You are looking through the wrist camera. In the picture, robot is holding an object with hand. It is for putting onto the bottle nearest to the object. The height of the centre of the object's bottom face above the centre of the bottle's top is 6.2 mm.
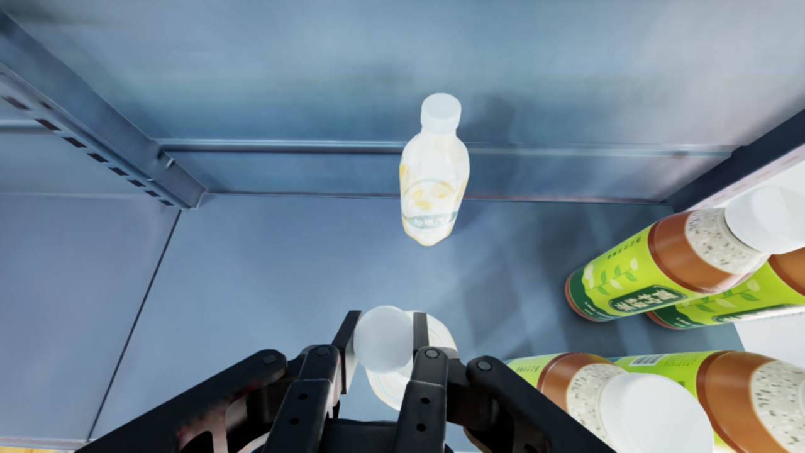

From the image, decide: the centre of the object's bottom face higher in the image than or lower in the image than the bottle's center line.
higher
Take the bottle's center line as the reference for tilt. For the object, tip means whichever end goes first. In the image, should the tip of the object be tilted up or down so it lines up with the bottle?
down
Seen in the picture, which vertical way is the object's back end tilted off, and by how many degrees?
Down, 13°
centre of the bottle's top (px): (411, 353)
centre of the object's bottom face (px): (386, 336)
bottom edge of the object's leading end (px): (386, 368)
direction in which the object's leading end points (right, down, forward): [0.02, 0.21, 0.98]
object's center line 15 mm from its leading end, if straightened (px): (383, 333)
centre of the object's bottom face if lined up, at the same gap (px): (411, 352)
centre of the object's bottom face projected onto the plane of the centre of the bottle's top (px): (387, 337)
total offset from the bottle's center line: 1.49 cm
